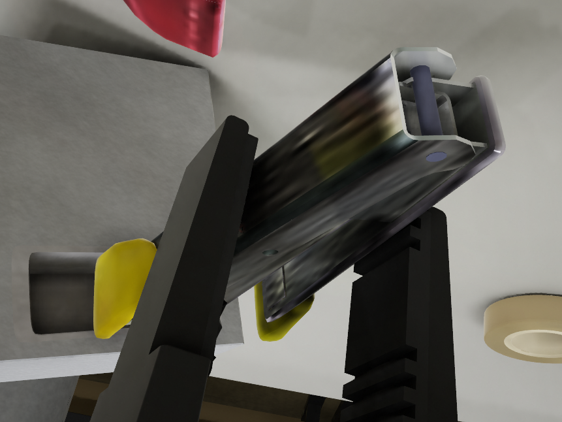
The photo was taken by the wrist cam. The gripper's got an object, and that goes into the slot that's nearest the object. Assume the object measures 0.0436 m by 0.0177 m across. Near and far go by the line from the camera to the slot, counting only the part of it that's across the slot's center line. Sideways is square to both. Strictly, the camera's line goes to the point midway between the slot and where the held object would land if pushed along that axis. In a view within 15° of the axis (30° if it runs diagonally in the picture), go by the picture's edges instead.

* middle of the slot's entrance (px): [124, 290]
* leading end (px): [189, 301]
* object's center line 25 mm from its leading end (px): [236, 267]
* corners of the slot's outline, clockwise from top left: [28, 251], [202, 253], [210, 324], [30, 334]
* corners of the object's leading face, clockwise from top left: [94, 257], [273, 272], [278, 346], [90, 339]
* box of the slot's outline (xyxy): [28, 251, 210, 334]
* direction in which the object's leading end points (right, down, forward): [-0.47, 0.41, 0.78]
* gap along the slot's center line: 21 mm
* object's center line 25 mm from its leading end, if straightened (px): [245, 272]
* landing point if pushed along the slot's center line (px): [152, 321]

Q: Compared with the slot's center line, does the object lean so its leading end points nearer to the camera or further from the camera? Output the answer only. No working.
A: further

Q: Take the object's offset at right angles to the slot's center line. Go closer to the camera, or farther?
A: Closer.

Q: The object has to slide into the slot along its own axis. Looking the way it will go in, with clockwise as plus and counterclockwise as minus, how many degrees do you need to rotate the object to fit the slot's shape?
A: -7°

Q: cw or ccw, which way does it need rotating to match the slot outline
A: ccw

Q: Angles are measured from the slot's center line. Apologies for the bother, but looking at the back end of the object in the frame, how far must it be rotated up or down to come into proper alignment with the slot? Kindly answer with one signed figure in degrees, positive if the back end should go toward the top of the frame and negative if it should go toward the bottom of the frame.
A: -4°

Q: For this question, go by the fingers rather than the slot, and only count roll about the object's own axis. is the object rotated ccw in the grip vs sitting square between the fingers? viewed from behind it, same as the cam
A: yes
